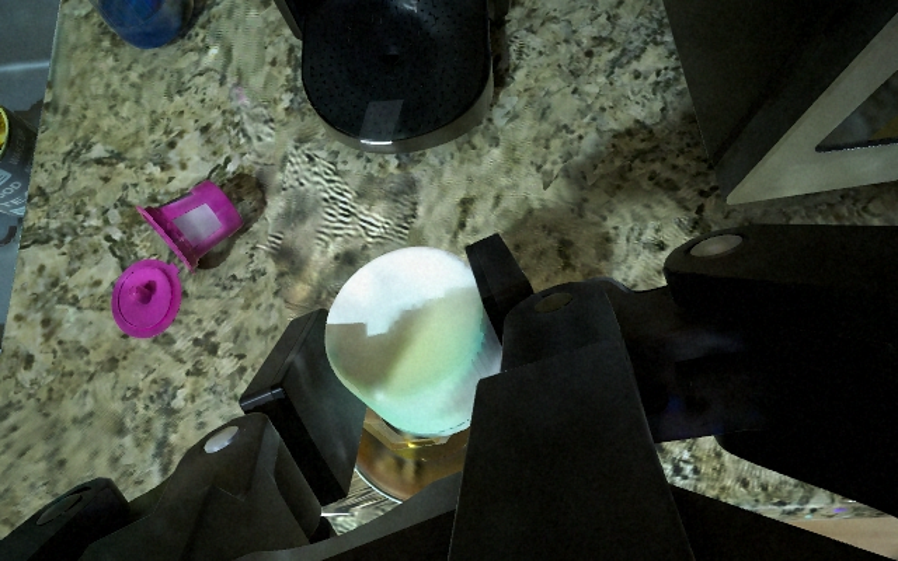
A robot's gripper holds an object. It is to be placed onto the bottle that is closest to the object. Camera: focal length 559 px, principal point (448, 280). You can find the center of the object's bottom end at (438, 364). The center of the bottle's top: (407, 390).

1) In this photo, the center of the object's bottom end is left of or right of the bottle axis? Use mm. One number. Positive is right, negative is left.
8

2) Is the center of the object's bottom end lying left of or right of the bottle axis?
Right

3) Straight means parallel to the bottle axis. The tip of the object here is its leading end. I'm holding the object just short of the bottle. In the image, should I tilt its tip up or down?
Up

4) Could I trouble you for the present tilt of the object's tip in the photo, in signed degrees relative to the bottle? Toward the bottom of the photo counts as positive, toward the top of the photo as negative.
+13.5°

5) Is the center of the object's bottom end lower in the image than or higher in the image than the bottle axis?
Higher

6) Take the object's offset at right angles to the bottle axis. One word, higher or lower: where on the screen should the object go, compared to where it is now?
lower
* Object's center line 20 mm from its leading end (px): (412, 325)
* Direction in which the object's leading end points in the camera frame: [0.22, 0.48, 0.85]
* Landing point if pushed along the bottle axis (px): (442, 369)
